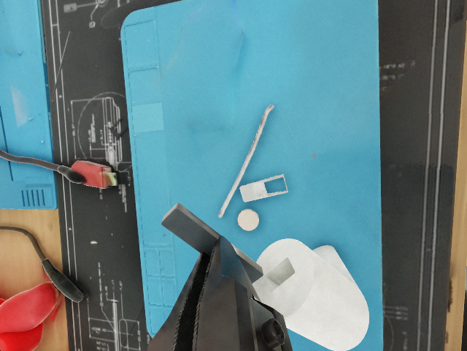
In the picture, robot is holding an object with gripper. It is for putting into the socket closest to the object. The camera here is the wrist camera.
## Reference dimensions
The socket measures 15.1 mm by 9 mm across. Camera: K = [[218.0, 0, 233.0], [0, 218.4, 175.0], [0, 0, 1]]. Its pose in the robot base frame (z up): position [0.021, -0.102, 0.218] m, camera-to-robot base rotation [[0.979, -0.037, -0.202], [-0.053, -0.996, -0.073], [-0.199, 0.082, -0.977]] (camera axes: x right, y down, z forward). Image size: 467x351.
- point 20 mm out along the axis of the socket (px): (249, 254)
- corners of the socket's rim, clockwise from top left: (264, 276), (287, 256), (295, 272), (270, 293)
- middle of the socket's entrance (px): (279, 274)
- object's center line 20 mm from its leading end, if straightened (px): (223, 258)

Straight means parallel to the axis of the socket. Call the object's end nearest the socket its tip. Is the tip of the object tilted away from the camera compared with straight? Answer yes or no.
no

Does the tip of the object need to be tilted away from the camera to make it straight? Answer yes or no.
yes

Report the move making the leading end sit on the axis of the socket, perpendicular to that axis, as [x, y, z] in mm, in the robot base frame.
[6.2, 5.2, 0.5]

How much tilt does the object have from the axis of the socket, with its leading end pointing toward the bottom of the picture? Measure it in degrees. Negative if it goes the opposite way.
4
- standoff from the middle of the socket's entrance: 7.4 mm

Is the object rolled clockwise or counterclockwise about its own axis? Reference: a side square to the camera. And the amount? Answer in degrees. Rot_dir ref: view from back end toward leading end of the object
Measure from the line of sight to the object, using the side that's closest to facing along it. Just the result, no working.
clockwise, 34°
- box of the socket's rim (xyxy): [264, 256, 295, 293]
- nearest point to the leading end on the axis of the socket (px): (268, 267)
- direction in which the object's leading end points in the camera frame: [0.69, 0.64, 0.33]

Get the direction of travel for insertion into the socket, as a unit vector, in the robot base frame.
[0.59, -0.65, -0.48]

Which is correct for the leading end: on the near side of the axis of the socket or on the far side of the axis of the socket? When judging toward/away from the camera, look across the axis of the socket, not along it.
far side

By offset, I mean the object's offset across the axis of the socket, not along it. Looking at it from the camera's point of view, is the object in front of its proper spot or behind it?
behind
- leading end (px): (255, 277)
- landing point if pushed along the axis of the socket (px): (265, 284)

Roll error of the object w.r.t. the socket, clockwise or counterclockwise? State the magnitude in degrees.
clockwise, 4°
